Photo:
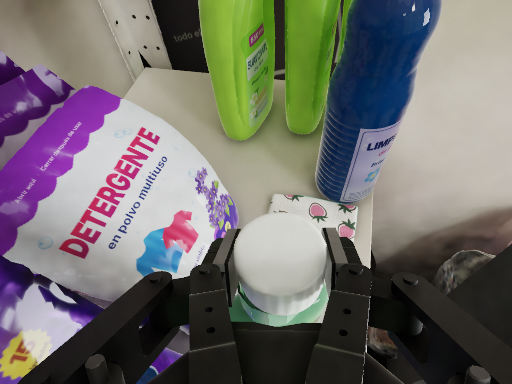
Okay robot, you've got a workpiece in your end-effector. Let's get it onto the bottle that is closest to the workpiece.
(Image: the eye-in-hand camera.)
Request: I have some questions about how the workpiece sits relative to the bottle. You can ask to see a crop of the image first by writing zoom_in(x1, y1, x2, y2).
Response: zoom_in(190, 190, 360, 360)
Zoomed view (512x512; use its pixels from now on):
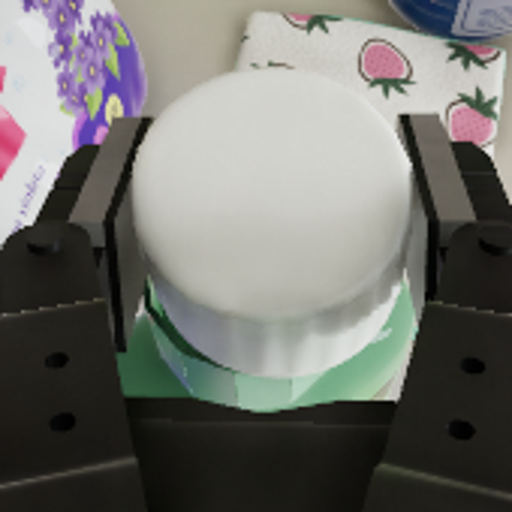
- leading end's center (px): (275, 256)
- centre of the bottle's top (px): (241, 263)
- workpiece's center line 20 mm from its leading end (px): (273, 215)
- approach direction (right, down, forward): [0.07, 0.58, 0.81]
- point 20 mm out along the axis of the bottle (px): (237, 218)
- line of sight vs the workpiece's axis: 18°
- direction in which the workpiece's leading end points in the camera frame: [0.09, 0.54, 0.84]
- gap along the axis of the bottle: 3.2 mm
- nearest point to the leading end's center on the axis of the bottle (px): (241, 256)
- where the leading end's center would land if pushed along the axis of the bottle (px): (276, 262)
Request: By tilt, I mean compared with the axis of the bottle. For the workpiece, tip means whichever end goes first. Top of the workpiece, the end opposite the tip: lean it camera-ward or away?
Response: Away
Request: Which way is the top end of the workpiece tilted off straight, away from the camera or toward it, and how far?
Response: Toward the camera, 3 degrees
